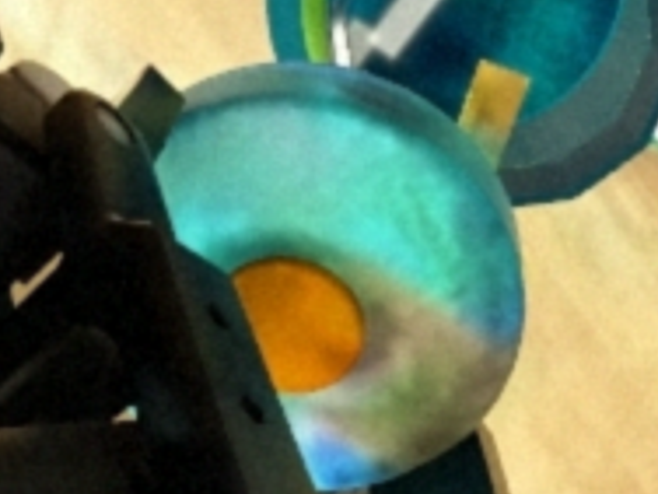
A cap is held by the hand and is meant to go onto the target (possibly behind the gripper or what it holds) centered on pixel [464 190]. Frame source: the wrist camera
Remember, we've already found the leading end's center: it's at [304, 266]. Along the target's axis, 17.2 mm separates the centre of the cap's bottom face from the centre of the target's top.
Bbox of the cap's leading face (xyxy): [97, 59, 519, 434]
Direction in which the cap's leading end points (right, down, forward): [0.18, -0.51, 0.84]
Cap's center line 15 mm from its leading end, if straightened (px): [298, 309]
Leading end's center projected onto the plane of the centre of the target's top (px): [309, 225]
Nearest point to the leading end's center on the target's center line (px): [474, 228]

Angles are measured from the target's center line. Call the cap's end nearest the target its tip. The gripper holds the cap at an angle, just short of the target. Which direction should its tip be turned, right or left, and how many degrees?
Left, 4 degrees

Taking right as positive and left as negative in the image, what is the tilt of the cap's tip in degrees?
4°

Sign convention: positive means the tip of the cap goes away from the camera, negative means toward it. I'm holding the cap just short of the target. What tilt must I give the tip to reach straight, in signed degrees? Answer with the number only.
4

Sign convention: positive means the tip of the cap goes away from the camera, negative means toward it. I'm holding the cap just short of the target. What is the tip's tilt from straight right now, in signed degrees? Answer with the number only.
-4

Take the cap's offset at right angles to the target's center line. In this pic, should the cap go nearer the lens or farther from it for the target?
Nearer
